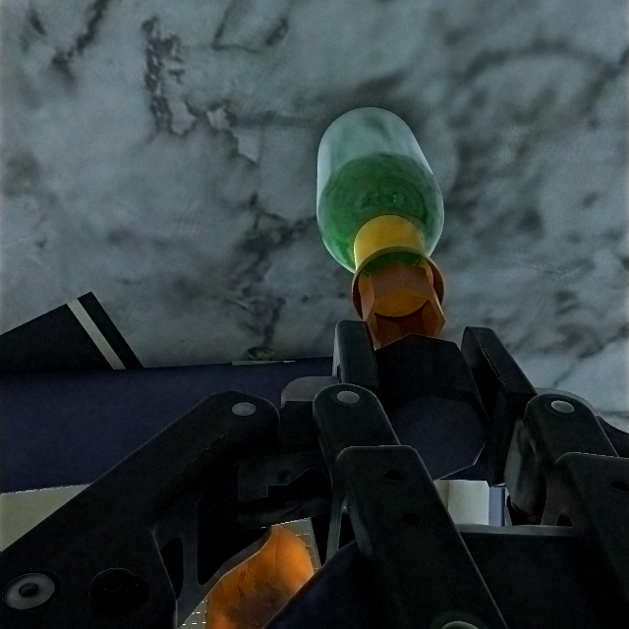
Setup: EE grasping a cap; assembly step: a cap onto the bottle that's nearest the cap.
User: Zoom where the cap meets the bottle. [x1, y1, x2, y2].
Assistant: [260, 190, 520, 450]
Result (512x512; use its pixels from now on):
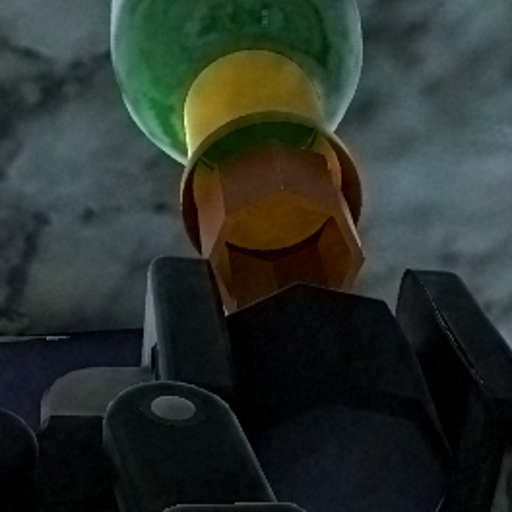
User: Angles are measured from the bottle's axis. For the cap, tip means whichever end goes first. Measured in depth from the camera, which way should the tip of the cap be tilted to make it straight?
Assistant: Away from the camera
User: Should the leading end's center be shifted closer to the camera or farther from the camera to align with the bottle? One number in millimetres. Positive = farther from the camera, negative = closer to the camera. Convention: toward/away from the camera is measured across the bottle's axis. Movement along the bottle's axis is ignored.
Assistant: 1
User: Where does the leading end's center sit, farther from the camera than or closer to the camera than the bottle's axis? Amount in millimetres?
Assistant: closer, 1 mm
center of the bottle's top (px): (284,263)
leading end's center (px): (303,369)
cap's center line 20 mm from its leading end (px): (330,481)
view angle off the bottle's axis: 29 degrees
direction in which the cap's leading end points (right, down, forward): [-0.02, -0.52, 0.85]
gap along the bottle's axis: 28 mm
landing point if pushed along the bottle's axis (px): (279,258)
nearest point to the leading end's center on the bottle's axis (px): (310,375)
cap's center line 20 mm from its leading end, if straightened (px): (326,471)
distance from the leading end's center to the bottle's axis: 1 mm
